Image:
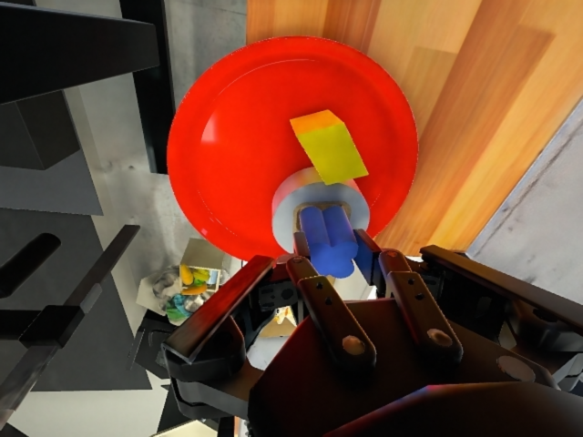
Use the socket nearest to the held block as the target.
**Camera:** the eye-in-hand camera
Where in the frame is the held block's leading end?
[321, 224]

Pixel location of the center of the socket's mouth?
[321, 225]

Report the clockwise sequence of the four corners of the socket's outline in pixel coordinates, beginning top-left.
[296, 204], [349, 203], [342, 243], [295, 244]

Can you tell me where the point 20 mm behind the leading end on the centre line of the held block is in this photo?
[325, 241]

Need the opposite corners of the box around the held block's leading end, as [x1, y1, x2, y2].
[298, 205, 346, 242]

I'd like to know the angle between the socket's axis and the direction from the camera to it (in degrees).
39

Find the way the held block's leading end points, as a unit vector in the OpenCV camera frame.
[-0.06, -0.61, 0.79]

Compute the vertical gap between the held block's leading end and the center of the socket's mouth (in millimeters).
3.4

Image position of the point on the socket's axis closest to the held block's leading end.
[321, 228]

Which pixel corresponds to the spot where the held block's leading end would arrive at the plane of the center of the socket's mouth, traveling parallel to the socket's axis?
[320, 221]

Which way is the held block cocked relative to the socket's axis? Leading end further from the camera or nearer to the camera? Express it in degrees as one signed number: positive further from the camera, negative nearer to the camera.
-1

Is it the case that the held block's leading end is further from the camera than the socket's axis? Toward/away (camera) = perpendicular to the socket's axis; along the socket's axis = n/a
no
